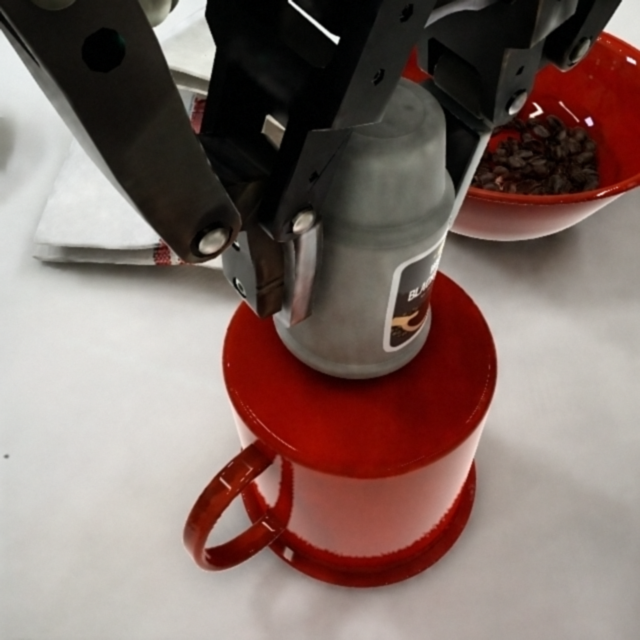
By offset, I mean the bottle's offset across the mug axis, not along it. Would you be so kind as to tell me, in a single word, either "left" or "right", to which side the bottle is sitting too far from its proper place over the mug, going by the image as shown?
left

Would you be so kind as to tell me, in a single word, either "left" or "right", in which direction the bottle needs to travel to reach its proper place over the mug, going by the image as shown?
right

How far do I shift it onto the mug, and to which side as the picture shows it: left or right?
3 mm to the right

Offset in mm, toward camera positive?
-8 mm

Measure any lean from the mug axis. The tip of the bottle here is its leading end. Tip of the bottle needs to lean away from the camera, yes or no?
No

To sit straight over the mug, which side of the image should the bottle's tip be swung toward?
Right
